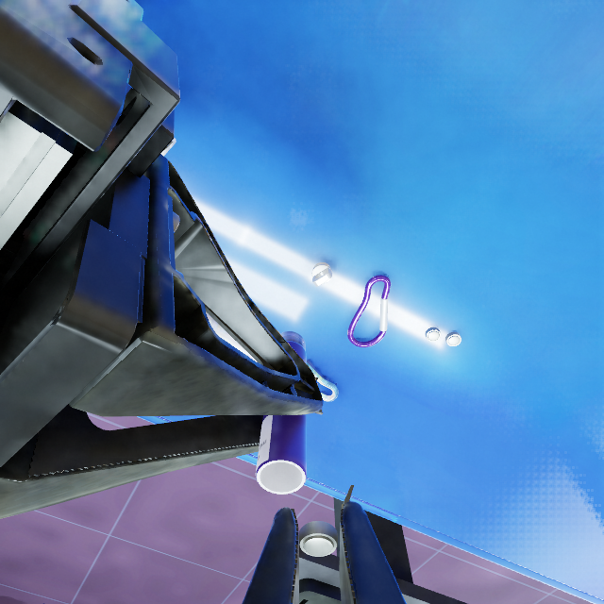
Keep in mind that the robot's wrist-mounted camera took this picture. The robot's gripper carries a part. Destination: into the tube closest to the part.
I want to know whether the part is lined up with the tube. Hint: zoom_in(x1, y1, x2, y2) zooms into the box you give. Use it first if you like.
zoom_in(230, 384, 450, 604)
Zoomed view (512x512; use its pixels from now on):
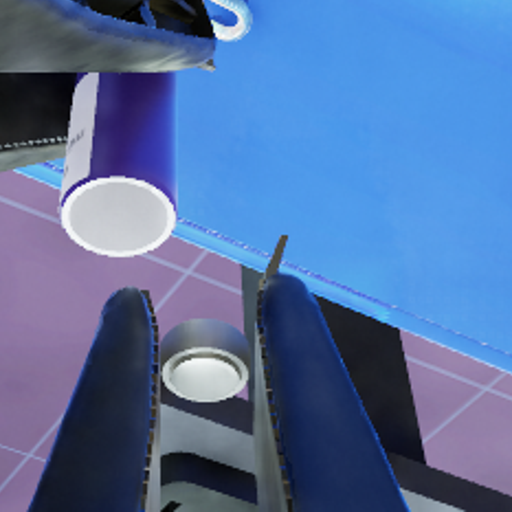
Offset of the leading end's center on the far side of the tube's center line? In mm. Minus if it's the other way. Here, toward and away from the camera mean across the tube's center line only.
2.8
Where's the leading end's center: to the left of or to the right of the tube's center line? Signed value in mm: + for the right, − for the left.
9.3
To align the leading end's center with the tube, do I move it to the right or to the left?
Left
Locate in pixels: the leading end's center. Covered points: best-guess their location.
(204, 345)
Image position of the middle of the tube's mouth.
(118, 217)
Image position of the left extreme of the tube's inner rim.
(68, 215)
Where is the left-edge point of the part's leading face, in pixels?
(159, 344)
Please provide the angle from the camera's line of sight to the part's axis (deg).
56
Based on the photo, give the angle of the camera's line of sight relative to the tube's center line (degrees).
50
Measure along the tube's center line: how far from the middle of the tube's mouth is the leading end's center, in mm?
12.5 mm
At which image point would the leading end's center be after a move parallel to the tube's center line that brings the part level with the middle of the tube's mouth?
(203, 237)
